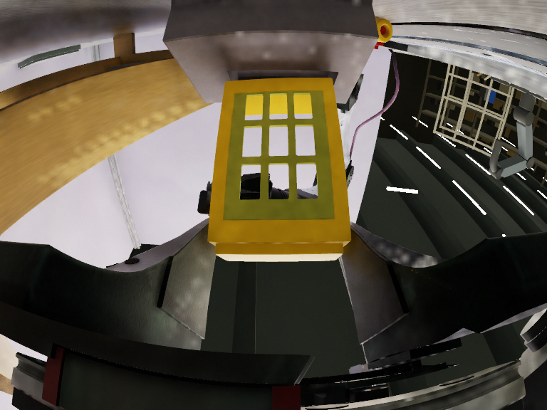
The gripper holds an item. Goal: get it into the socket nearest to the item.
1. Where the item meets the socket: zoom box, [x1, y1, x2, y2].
[100, 0, 400, 300]
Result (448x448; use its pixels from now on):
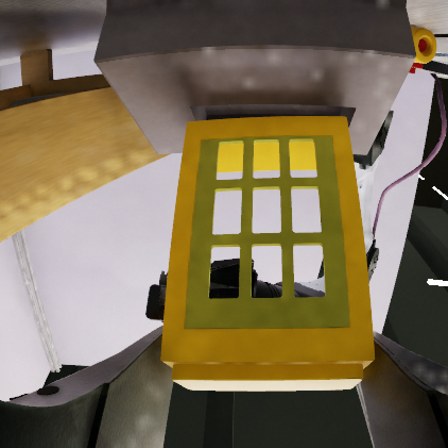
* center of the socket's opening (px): [272, 126]
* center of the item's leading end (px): [267, 144]
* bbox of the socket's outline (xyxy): [189, 106, 356, 147]
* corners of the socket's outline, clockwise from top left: [189, 106], [356, 107], [342, 147], [204, 146]
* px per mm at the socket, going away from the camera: 1.1
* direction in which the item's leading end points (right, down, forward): [0.01, -0.95, 0.31]
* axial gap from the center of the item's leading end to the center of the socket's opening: 11.0 mm
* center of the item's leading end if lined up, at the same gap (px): [272, 148]
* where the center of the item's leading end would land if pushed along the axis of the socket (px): [268, 122]
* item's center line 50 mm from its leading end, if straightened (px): [265, 259]

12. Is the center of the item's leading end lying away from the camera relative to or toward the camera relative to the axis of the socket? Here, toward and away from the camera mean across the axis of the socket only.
toward

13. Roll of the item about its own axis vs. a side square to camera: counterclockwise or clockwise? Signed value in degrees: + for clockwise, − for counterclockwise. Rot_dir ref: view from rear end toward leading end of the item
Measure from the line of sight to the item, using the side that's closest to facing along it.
-2.9

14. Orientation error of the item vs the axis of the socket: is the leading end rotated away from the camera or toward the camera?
away

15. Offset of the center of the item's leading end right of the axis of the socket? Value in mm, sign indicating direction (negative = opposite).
-2.1

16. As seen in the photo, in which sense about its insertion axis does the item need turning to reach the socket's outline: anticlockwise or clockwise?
clockwise

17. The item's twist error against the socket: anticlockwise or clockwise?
The twist error is anticlockwise.
